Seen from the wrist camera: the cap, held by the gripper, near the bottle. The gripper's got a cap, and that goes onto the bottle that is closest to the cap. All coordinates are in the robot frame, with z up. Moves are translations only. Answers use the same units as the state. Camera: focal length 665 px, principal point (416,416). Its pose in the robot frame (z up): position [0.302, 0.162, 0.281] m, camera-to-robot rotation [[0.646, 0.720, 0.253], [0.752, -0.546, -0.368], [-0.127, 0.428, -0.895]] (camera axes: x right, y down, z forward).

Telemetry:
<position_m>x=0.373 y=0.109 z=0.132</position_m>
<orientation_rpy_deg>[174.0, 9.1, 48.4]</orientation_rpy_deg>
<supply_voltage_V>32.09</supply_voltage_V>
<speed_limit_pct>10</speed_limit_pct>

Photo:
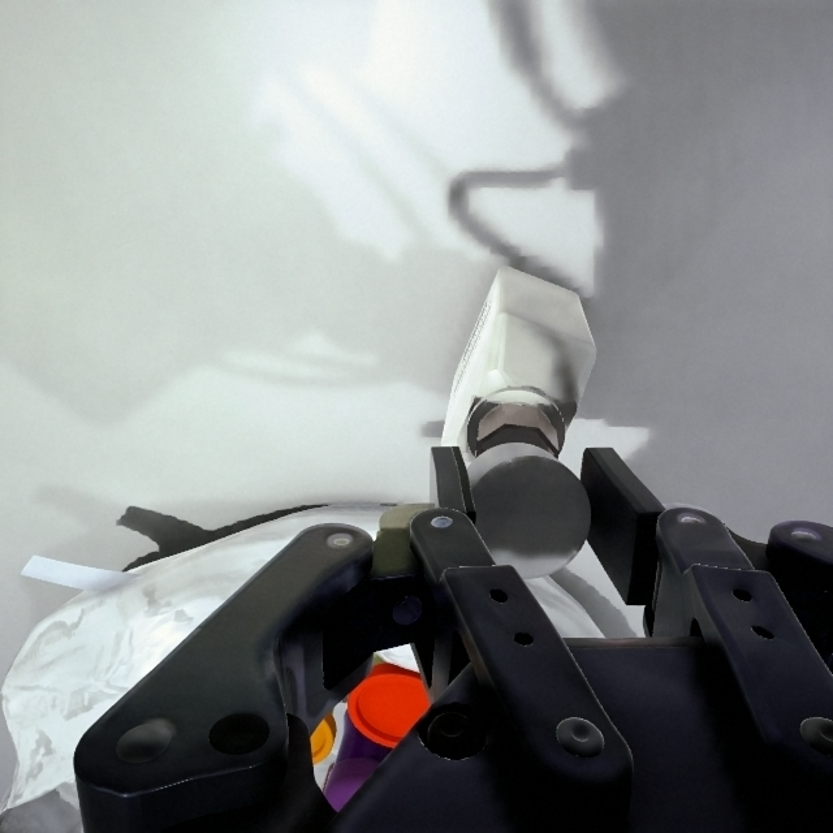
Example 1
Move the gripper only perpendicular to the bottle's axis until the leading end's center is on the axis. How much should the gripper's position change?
x=0.000 y=0.000 z=0.000
